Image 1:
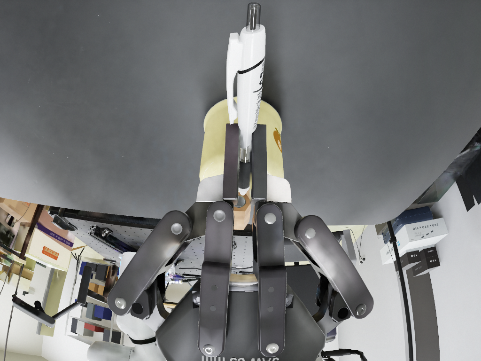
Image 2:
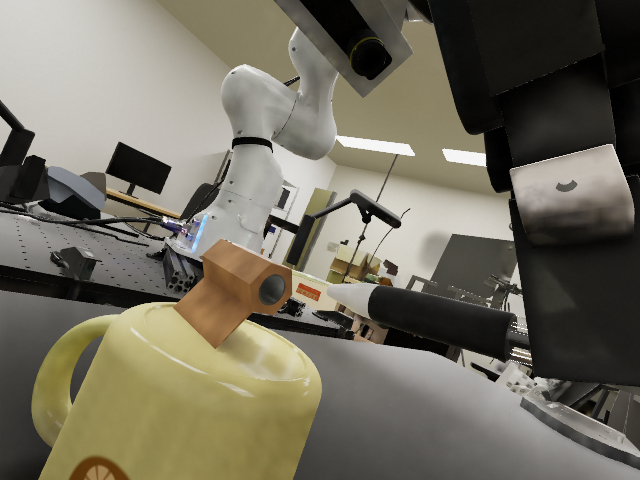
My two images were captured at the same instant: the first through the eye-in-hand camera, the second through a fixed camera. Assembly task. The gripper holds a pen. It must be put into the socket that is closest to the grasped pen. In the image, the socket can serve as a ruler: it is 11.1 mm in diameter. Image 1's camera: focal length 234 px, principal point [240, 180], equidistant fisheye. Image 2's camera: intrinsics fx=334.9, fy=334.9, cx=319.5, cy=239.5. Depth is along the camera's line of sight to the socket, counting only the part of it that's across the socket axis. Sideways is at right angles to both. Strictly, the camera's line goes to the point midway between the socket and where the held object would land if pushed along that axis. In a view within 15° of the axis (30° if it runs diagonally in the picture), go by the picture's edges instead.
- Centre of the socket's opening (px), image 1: [238, 201]
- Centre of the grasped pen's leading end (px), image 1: [242, 193]
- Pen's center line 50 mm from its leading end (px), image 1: [245, 158]
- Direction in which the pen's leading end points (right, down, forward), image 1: [-0.02, 0.46, 0.89]
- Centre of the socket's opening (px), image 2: [272, 289]
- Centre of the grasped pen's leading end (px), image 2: [330, 290]
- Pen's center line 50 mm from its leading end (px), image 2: [495, 333]
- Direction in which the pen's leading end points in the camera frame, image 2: [-0.73, -0.09, 0.68]
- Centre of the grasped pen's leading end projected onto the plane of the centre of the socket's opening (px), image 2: [276, 264]
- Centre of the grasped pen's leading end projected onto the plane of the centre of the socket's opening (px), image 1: [241, 211]

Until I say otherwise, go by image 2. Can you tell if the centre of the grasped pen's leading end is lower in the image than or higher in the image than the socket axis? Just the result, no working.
Higher

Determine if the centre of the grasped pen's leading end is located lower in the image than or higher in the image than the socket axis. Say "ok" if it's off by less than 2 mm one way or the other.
Higher

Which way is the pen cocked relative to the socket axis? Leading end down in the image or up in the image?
Down
